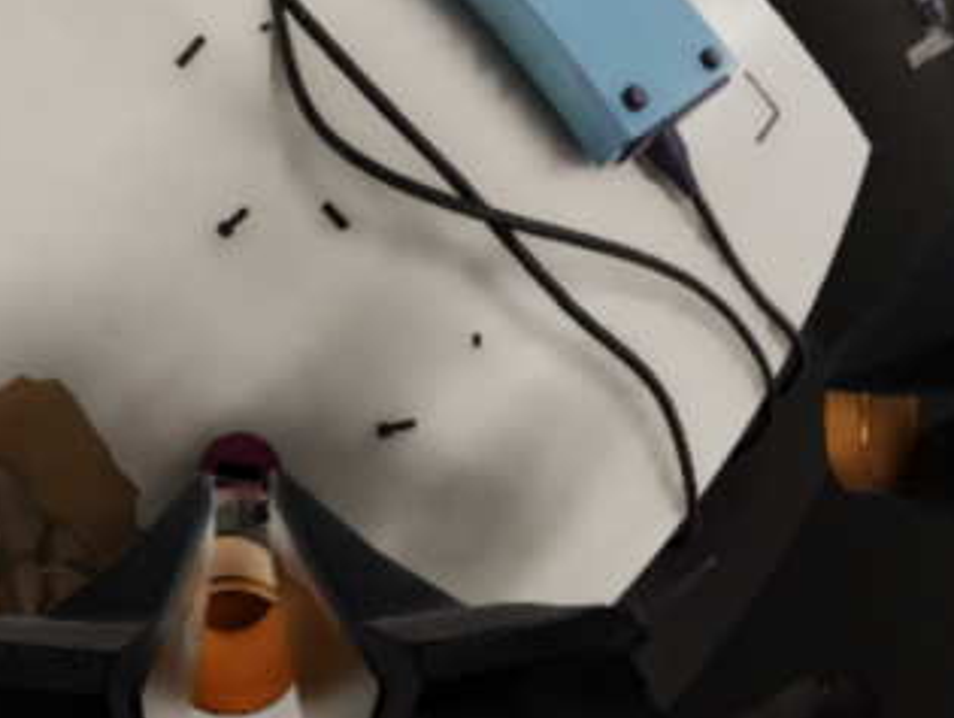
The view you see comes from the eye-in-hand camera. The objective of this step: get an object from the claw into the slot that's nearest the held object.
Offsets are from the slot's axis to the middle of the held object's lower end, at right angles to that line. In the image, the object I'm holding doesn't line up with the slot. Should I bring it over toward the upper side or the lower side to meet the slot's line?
upper

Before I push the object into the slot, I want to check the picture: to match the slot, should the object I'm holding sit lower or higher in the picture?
higher

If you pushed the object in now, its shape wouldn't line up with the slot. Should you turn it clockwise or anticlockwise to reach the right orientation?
Turn it clockwise.

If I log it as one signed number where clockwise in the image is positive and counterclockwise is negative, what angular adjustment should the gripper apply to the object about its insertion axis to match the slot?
18°

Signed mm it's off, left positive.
1 mm

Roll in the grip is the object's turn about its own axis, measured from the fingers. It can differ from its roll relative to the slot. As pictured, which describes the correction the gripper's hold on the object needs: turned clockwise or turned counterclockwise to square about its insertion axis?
It needs to be turned clockwise.

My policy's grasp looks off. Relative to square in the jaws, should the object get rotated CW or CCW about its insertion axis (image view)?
CW

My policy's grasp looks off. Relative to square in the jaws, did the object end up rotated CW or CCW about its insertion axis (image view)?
CCW
